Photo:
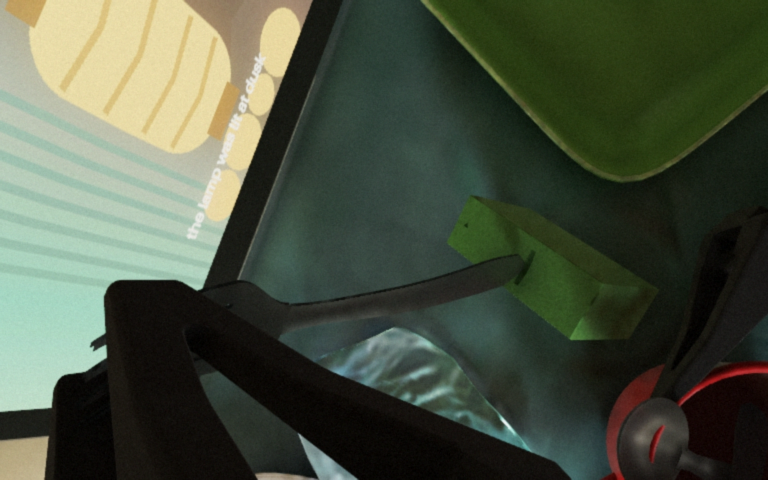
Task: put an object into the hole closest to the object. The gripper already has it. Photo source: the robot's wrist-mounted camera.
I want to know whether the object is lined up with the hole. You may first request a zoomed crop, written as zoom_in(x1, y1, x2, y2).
zoom_in(430, 200, 560, 330)
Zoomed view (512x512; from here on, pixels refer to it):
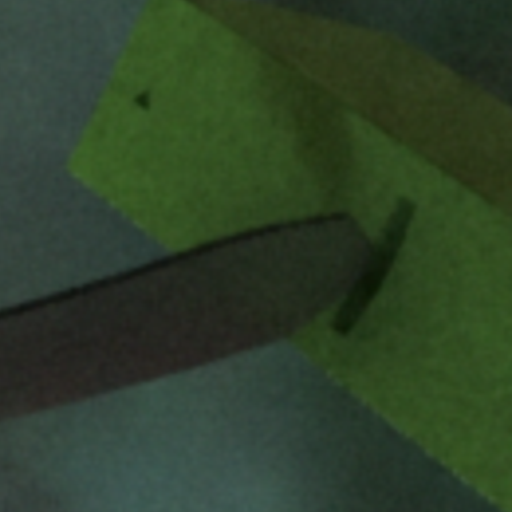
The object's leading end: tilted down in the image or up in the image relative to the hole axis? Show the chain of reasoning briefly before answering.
Leading end at (358, 268)
50 mm back along its center line: (107, 321)
If it were straight, that would be at (30, 228)
The difference has a component of 81.8 px down in the image
At about 11.51 px/mm, that's 81.8 / 11.51 = 7.1 mm
Its tail end leans asin(7.1 / 50) = 8° that way, so its leading end points up in the image
=> up
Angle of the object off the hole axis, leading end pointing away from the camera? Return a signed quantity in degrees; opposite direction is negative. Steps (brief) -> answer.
Leading end at (358, 268)
50 mm back along its center line: (107, 321)
If it were straight, that would be at (30, 228)
The difference has a component of 77.3 px towards the camera
At about 8.71 px/mm, that's 77.3 / 8.71 = 8.9 mm
Its tail end leans asin(8.9 / 50) = 10° that way, so its leading end points away from the camera
=> 10
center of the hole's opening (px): (375, 268)
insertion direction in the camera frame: [0.73, 0.10, 0.68]
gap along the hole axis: 3.3 mm
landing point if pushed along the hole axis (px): (377, 270)
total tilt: 13°
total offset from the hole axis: 0.3 mm
